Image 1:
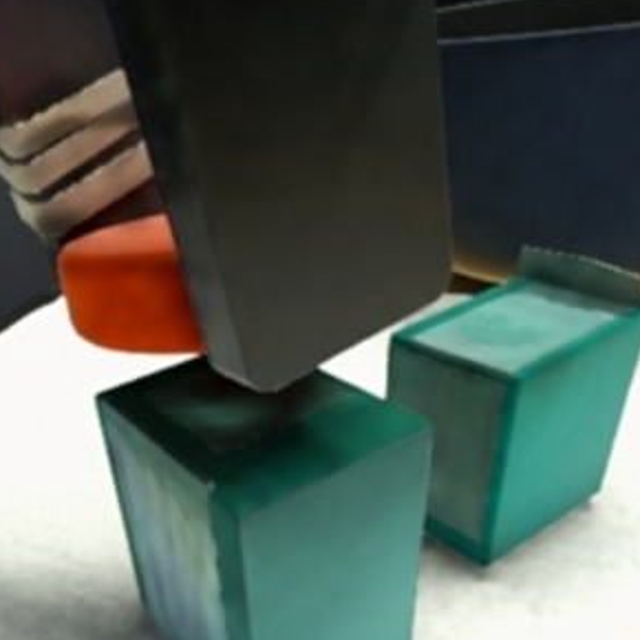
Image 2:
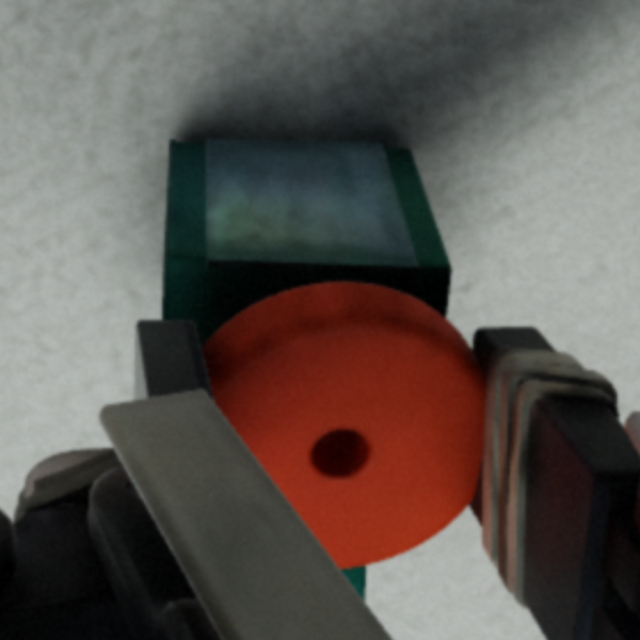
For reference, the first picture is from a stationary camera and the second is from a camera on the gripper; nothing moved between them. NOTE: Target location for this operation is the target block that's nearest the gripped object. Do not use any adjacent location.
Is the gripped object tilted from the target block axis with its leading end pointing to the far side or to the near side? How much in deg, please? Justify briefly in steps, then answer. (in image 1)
If it were straight, the gripped object would be seen about 70° from end-on
It's seen about 77° from end-on
Its tail end leans 77 - 70 = 7° to the far side, so its leading end points to the near side
=> near side, 7 degrees
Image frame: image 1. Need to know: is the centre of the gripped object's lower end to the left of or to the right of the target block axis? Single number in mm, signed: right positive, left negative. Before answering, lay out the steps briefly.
Leading end at (233, 309), target block at (243, 399)
Gap along the axis ≈ 10.1 mm
Pushed straight on, it lands at (240, 390)
Its miss has a component of 2.8 px left
Scale that way ≈ 8.37 px/mm
Offset = 2.8 / 8.37 = 0.3 mm
=> -0.3
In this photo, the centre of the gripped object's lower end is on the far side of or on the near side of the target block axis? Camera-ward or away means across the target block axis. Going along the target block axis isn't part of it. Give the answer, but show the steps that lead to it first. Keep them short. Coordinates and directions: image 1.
Image 1: leading end at (233, 309), target block at (243, 399)
Image 2: leading end at (325, 406), target block at (301, 354)
Let g be the gap along the axis, d the offset away from image 1's camera, and s the offset to the right in image 1
s ≈ -0.3 mm
In image 1 it looks 10.1 mm out along the axis: 0.89 g + 0.46 d = 10.1
In image 2 it looks 2.1 mm across the axis (right is positive): 0.76 d - 0.66 s = 2.1
Solving: g = 10.1 mm, d = 2.5 mm
=> far side
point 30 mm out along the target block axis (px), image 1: (218, 106)
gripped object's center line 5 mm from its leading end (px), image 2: (333, 431)
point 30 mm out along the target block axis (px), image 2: (319, 499)
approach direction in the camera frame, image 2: [0.11, -0.41, 0.91]
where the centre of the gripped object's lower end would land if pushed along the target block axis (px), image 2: (319, 362)
